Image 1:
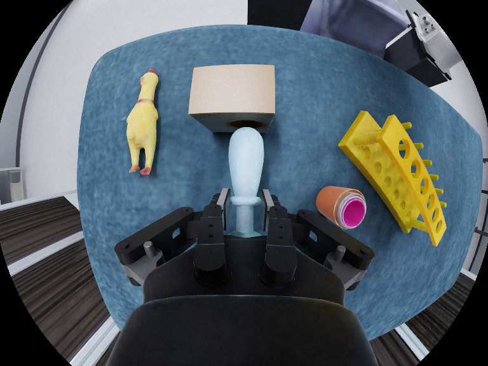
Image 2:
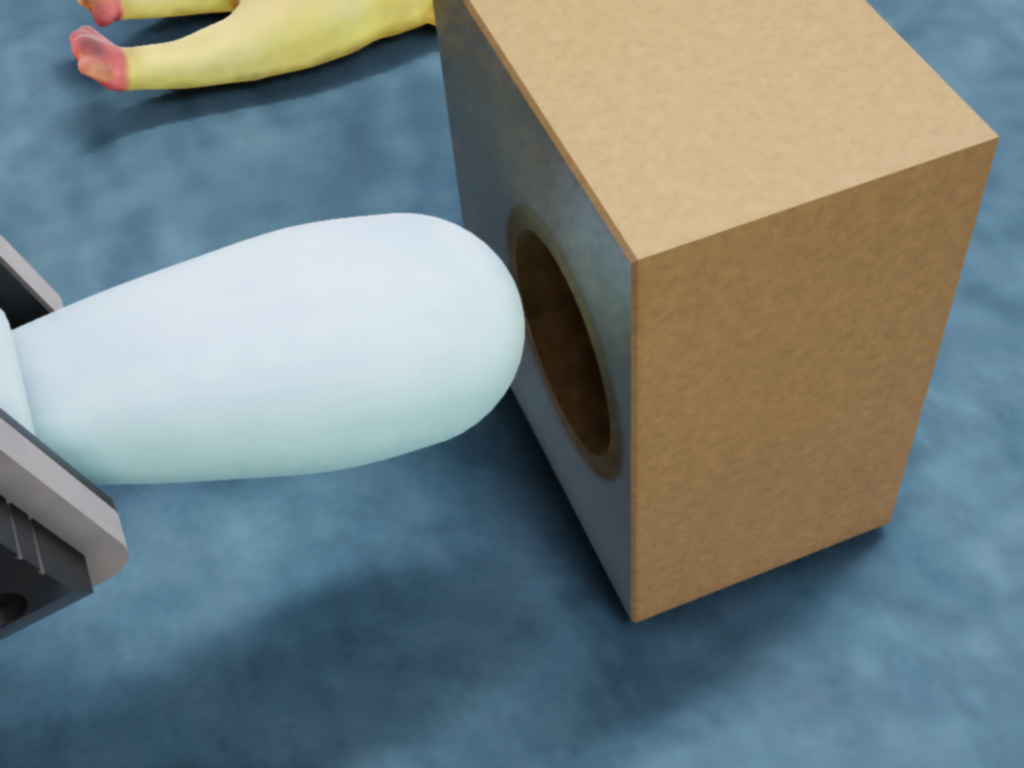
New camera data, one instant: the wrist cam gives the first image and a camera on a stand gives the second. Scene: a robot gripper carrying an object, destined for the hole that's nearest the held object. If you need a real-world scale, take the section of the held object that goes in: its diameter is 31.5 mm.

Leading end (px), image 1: (246, 128)
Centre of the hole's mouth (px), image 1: (246, 124)
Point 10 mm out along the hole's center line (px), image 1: (246, 134)
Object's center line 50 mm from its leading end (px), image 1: (245, 181)
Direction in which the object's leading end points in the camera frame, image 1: [0.02, -0.99, 0.11]
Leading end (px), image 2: (514, 308)
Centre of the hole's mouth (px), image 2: (560, 343)
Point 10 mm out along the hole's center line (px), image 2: (495, 366)
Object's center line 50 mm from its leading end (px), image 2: (137, 386)
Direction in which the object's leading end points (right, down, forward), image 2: [0.91, -0.21, 0.35]
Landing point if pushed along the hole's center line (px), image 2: (560, 292)
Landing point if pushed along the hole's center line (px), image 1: (246, 121)

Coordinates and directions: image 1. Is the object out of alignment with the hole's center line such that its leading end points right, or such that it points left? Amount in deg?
Left, 1°

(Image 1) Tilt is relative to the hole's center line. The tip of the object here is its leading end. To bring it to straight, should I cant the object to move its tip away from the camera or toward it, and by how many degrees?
Tip toward the camera, 12°

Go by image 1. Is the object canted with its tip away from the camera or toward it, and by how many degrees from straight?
Tip away from the camera, 12°

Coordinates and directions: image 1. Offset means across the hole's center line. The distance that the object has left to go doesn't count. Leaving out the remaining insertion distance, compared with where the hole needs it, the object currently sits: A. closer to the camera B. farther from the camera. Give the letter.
A

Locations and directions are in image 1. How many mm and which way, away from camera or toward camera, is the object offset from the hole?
11.8 mm toward the camera.
